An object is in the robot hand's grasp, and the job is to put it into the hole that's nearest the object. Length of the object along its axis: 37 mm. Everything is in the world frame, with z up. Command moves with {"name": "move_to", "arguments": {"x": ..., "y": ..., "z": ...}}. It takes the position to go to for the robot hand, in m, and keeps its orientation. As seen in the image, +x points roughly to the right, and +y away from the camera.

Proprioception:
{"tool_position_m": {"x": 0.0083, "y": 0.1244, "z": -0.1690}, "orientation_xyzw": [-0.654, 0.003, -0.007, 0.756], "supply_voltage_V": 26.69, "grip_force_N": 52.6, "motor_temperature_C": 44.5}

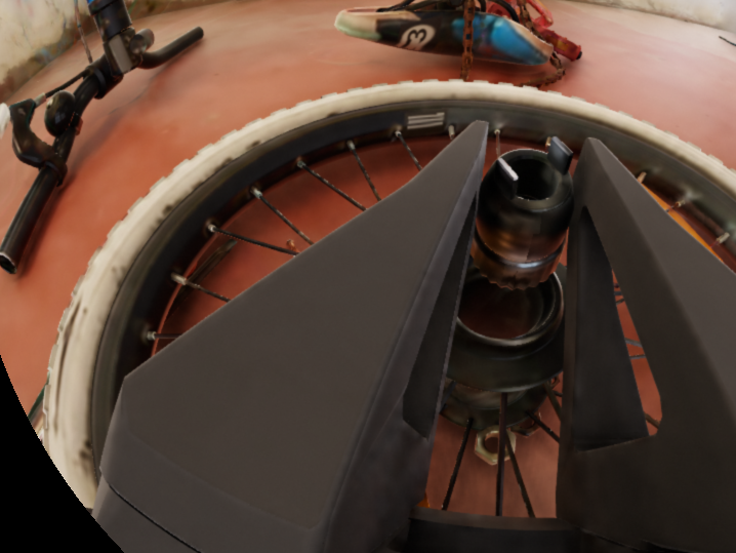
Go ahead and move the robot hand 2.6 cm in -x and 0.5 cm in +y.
{"name": "move_to", "arguments": {"x": -0.0177, "y": 0.1294, "z": -0.1690}}
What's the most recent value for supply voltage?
26.69 V
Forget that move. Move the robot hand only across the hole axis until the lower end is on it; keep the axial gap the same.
{"name": "move_to", "arguments": {"x": 0.0066, "y": 0.1246, "z": -0.1690}}
